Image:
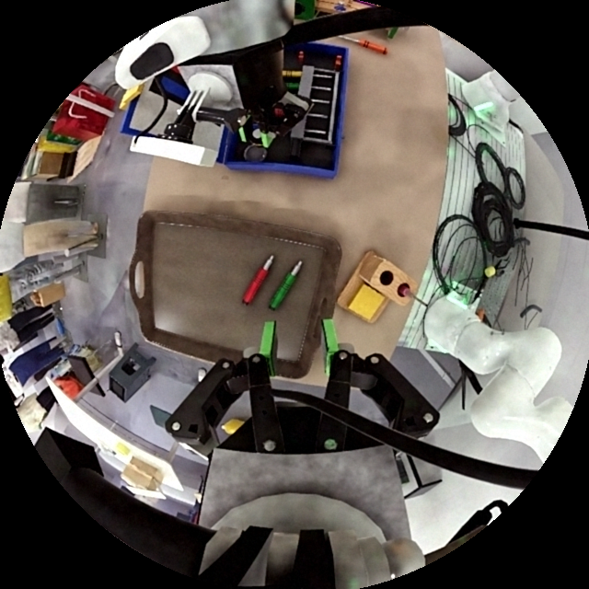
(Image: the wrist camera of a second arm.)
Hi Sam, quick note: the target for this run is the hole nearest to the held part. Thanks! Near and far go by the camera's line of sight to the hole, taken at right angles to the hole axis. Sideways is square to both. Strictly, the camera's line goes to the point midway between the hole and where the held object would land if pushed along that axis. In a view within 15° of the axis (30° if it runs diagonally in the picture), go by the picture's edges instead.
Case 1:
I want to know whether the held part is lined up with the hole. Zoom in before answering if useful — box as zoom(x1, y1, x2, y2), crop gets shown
zoom(210, 90, 310, 190)
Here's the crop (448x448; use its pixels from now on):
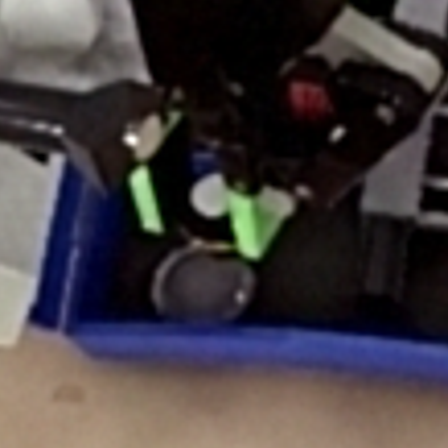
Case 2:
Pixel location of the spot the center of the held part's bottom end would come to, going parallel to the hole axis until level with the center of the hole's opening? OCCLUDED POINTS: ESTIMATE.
[248, 268]
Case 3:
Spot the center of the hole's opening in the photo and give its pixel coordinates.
[202, 285]
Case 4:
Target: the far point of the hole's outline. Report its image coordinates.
[186, 253]
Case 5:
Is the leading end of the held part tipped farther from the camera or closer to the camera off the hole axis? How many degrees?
Closer, 1°
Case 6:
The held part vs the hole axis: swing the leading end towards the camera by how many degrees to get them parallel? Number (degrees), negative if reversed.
-1
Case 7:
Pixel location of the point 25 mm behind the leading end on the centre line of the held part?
[215, 194]
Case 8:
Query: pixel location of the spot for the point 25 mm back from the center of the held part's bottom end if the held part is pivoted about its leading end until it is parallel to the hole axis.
[217, 194]
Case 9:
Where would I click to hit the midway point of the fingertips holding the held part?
[217, 219]
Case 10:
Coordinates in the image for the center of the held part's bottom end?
[230, 224]
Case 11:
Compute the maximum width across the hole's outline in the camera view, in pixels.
84 px
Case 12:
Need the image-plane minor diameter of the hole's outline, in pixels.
71 px
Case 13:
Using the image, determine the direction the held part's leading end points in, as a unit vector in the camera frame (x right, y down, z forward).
[0.03, -0.30, 0.95]
